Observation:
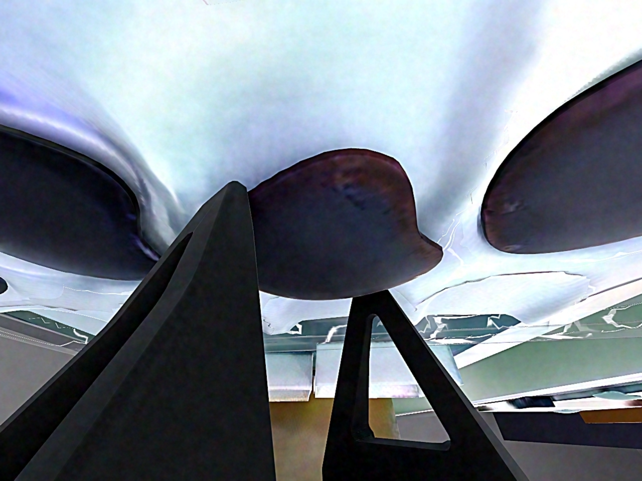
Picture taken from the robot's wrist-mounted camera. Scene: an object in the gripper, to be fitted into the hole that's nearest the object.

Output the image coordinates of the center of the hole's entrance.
(322, 215)

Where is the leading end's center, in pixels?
(324, 254)

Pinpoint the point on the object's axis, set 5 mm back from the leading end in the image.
(325, 267)

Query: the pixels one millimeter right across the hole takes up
2.9

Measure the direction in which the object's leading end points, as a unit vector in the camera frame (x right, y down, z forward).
[-0.02, -0.83, 0.55]

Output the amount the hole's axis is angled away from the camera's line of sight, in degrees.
42

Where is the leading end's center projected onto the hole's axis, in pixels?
(322, 231)

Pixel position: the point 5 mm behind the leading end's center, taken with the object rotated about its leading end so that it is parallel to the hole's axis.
(325, 266)

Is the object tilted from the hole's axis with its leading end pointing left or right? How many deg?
0 degrees

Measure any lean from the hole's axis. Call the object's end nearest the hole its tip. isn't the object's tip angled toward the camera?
yes

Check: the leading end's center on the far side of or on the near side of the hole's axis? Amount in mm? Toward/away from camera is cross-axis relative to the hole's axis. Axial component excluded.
13 mm to the far side

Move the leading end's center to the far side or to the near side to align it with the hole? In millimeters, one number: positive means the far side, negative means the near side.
-13
